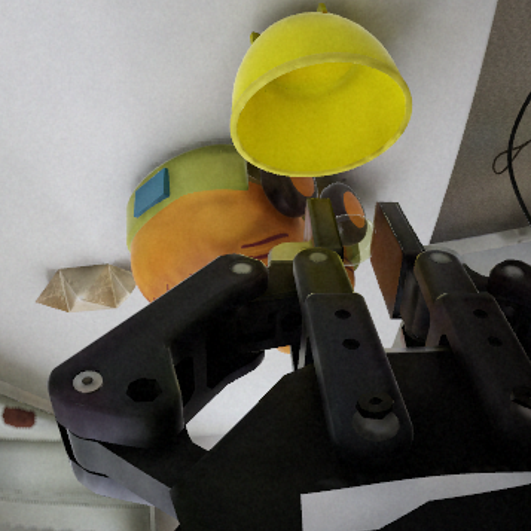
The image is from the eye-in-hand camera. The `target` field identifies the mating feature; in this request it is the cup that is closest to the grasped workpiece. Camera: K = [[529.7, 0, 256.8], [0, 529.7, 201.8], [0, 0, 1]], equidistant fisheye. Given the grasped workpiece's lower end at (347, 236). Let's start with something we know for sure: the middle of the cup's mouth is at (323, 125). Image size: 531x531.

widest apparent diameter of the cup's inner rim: 171 px
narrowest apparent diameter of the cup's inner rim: 108 px
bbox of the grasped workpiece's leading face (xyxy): [318, 211, 376, 259]
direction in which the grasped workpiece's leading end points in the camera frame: [0.01, -0.53, 0.85]
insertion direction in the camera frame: [-0.10, -0.85, 0.53]
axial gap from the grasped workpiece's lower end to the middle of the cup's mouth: 26.8 mm
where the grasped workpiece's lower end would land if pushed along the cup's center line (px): (333, 169)
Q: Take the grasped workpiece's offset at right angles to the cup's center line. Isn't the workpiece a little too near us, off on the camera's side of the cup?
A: No
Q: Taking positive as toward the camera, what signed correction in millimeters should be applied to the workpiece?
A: +26.0 mm
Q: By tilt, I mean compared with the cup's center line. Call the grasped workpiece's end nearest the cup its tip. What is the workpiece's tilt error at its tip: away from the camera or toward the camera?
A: The tip is off by 27° away from the camera.
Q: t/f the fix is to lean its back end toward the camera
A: false
